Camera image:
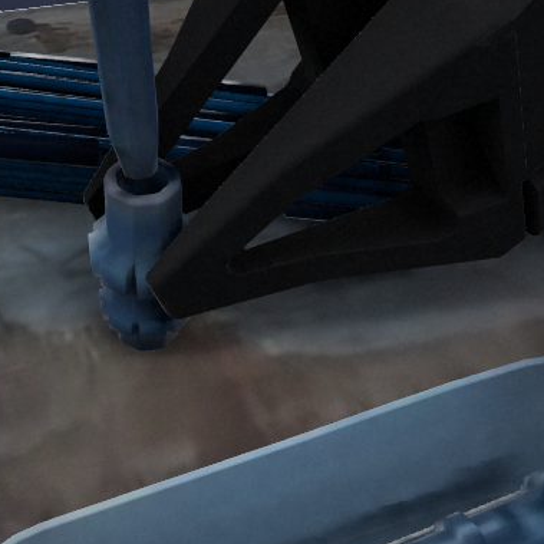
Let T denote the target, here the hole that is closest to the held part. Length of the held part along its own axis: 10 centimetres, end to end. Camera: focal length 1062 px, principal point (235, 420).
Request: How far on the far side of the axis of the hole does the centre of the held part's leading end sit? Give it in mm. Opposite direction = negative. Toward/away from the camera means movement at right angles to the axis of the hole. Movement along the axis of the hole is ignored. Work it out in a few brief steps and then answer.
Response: Leading end at (140, 168), hole at (142, 177)
Gap along the axis ≈ 2.2 mm
Pushed straight in, it lands at (140, 177)
Its miss has a component of 0.3 px further from the camera
Scale that way ≈ 3.28 px/mm
Offset = 0.3 / 3.28 = 0.1 mm
=> +0.1
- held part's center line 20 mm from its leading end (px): (129, 77)
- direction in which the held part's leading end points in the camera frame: [0.02, 0.62, 0.78]
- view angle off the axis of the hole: 52 degrees
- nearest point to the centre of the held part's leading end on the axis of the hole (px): (142, 168)
